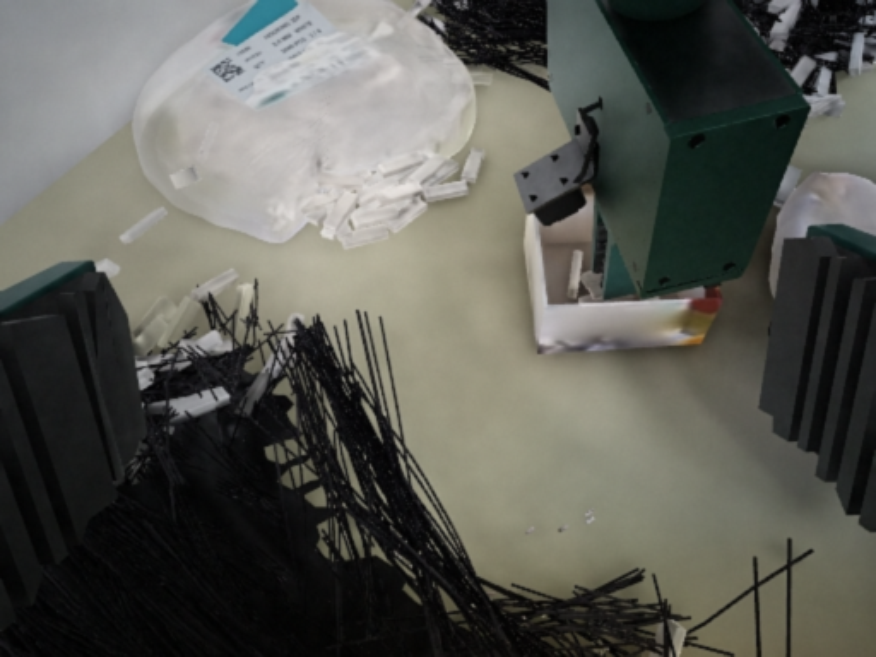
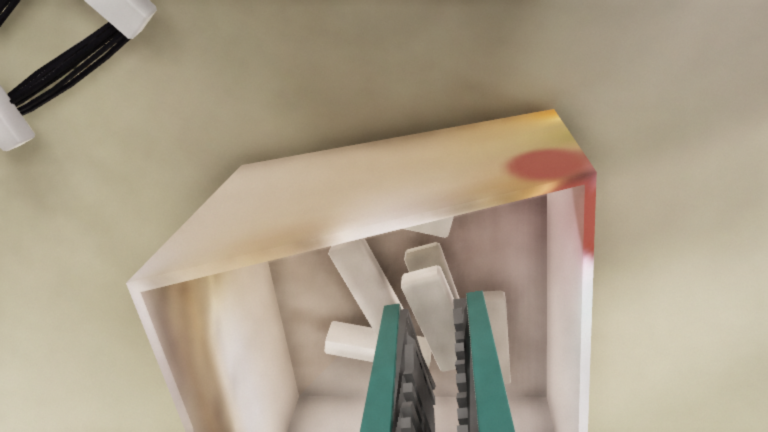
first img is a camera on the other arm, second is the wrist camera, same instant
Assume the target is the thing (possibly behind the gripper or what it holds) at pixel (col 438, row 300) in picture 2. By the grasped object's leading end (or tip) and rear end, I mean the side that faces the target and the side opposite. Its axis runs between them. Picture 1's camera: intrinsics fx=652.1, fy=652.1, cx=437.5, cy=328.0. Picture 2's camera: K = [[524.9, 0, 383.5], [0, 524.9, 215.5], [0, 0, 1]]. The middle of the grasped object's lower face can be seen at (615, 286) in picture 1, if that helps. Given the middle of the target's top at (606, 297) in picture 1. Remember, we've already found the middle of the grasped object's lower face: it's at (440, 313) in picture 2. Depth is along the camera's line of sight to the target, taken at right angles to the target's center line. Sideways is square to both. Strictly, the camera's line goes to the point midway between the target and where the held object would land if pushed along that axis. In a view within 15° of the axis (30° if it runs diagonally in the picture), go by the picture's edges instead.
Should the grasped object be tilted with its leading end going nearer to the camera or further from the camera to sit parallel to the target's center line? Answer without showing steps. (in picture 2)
further

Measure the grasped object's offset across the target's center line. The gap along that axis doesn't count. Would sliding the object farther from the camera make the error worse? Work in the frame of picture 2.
No

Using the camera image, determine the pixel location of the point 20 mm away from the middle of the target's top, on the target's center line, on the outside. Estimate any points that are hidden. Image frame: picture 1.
(612, 276)

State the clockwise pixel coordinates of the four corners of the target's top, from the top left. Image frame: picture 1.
(578, 296), (627, 284), (634, 297), (585, 309)

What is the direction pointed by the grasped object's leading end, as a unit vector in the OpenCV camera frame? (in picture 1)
[0.13, 0.55, 0.82]

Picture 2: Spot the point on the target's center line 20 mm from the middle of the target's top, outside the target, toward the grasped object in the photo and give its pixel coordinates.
(436, 346)

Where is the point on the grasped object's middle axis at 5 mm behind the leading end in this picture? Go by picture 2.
(440, 326)

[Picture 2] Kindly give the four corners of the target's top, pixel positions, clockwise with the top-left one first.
(402, 258), (438, 249), (471, 339), (437, 346)

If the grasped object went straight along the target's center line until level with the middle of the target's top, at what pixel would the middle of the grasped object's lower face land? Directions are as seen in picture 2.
(440, 289)

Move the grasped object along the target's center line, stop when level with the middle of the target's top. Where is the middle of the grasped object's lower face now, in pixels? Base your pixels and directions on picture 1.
(612, 298)
